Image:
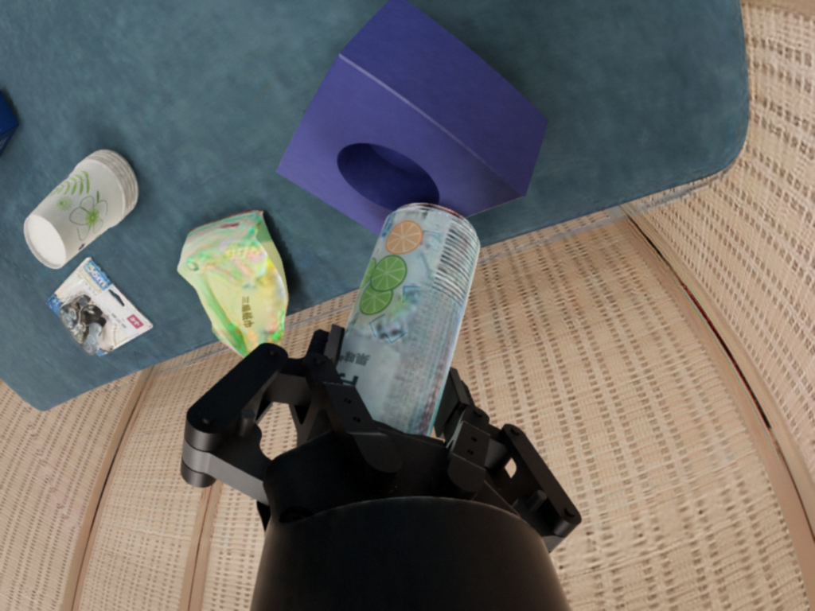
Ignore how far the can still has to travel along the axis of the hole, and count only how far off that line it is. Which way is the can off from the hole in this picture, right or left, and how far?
Right, 34.6 mm
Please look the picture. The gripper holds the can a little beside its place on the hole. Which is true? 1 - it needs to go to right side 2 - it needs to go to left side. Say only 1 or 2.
2
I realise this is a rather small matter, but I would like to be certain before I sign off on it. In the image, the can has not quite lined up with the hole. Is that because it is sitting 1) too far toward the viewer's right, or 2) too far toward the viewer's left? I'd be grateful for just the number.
1
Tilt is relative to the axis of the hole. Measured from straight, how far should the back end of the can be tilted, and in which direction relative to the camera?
6°, away from the camera
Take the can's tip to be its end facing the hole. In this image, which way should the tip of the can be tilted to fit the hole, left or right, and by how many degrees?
Right, 5 degrees
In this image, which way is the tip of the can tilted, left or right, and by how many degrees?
Left, 5 degrees
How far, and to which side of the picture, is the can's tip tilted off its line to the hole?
5° to the left
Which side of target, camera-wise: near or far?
Far.
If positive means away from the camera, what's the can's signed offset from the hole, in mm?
+19.0 mm
